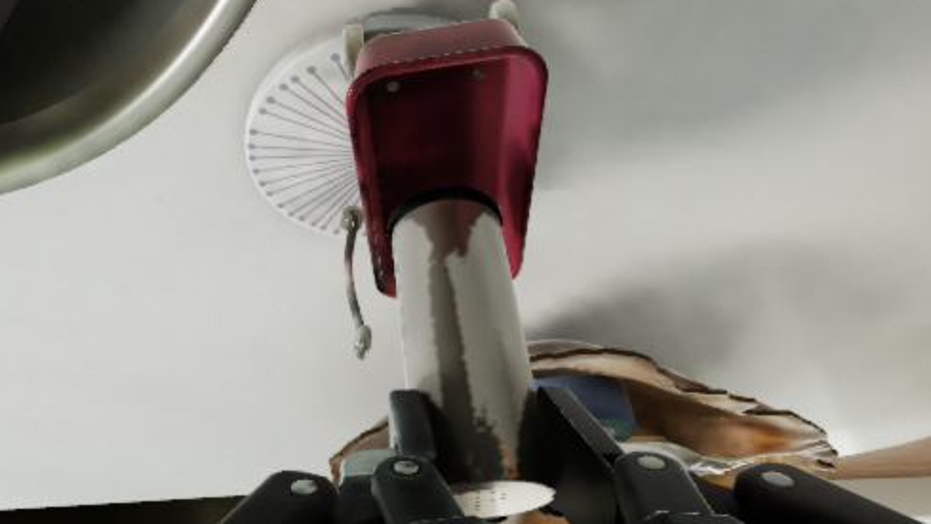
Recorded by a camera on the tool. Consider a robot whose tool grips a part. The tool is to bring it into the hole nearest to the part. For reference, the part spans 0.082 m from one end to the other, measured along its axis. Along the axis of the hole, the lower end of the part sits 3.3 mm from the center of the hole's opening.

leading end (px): x=444, y=223
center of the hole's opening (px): x=447, y=200
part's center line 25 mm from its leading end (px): x=454, y=293
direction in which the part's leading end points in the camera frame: [-0.02, -0.83, 0.56]
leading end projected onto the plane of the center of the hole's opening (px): x=442, y=214
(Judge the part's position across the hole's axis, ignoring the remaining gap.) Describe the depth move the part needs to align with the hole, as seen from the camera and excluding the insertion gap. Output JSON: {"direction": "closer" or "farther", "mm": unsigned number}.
{"direction": "closer", "mm": 5.8}
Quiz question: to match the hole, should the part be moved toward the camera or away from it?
Toward it
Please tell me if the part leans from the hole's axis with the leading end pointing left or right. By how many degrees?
1 degree right
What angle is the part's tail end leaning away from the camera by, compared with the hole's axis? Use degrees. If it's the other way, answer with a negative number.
1
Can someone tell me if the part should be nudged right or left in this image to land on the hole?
It should be nudged right.
